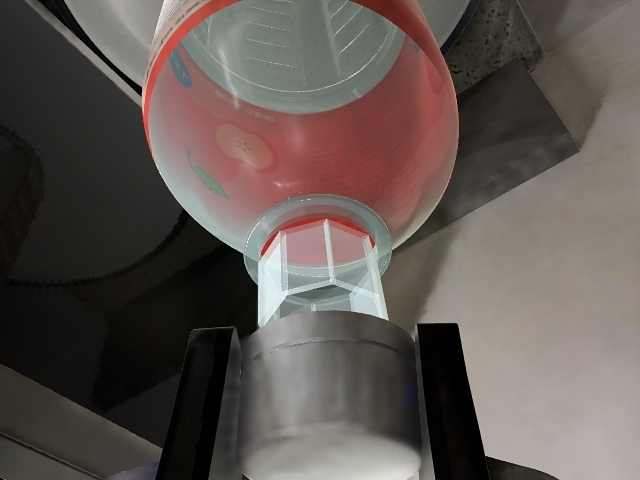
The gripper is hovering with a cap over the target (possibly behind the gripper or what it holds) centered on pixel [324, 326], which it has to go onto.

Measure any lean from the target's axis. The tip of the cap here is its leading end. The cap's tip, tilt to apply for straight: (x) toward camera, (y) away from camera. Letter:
y
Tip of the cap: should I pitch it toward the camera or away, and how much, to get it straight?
Away, 9.2°
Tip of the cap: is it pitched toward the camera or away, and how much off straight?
Toward, 9.2°
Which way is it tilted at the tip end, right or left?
right
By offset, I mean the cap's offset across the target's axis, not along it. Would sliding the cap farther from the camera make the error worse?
No
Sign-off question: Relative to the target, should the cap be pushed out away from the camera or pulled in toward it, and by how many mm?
Out away from the camera, 3.2 mm
